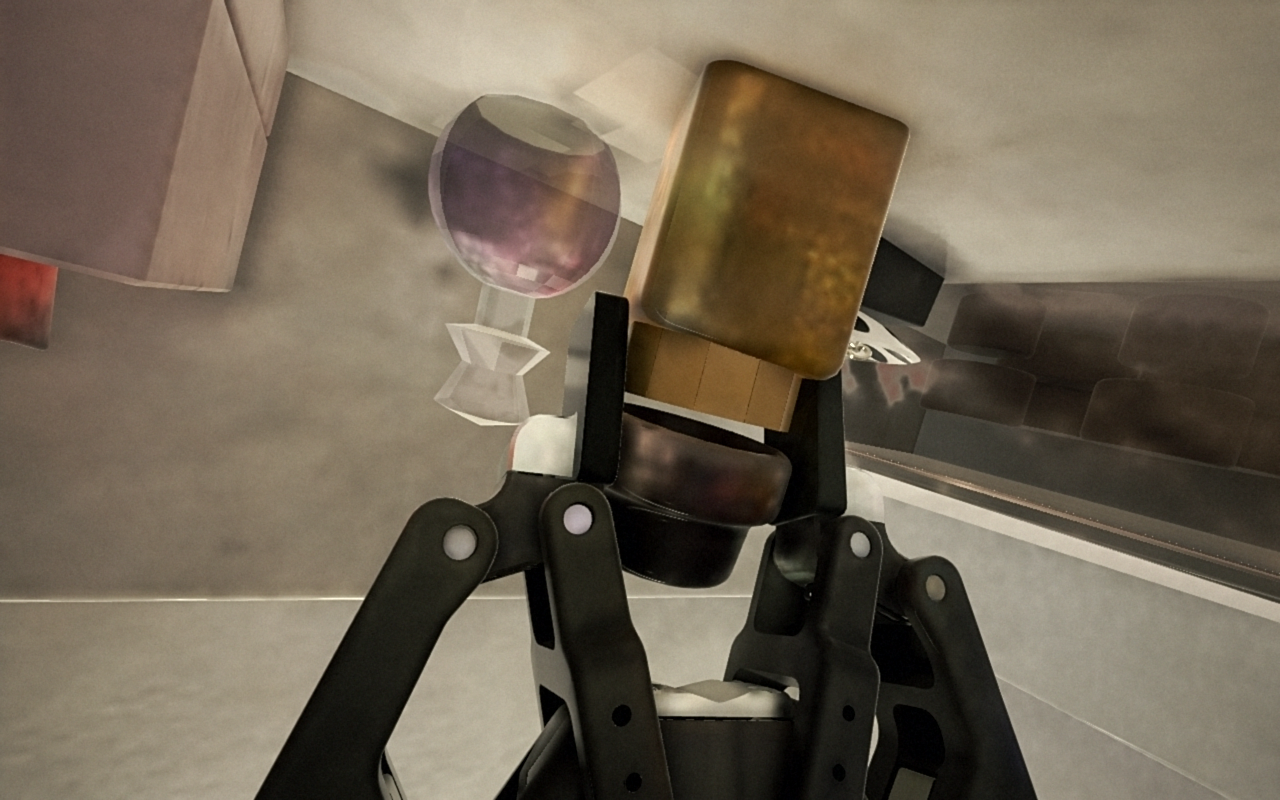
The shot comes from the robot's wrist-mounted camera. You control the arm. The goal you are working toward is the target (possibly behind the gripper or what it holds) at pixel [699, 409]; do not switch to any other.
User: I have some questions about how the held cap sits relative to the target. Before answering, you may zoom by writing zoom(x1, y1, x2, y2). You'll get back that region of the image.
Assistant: zoom(530, 300, 880, 650)
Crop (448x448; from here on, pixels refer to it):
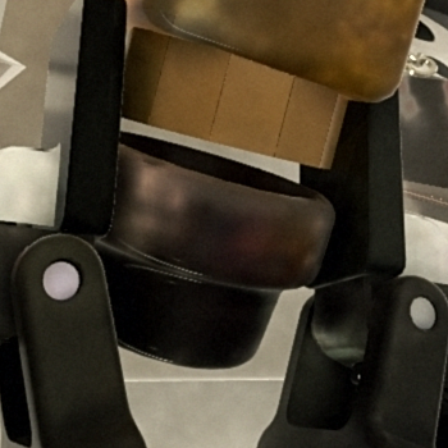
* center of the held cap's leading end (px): (207, 161)
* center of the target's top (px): (217, 140)
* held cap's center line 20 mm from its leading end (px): (175, 270)
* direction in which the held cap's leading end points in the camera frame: [0.28, -0.96, -0.08]
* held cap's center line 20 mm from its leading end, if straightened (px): (179, 272)
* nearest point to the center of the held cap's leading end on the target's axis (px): (211, 162)
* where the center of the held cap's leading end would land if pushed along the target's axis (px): (213, 139)

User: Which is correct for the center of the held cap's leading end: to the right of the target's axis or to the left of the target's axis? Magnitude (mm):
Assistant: 0.7 mm left

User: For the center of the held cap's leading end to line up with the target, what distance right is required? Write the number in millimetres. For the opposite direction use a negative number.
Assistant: +0.7

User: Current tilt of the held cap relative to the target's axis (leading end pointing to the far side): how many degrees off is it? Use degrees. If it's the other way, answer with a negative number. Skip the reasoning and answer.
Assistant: -3

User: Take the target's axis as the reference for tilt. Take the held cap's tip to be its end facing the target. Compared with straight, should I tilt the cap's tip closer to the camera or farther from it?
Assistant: Farther from the camera.

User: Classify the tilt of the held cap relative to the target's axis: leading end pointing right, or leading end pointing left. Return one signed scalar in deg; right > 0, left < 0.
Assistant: +2
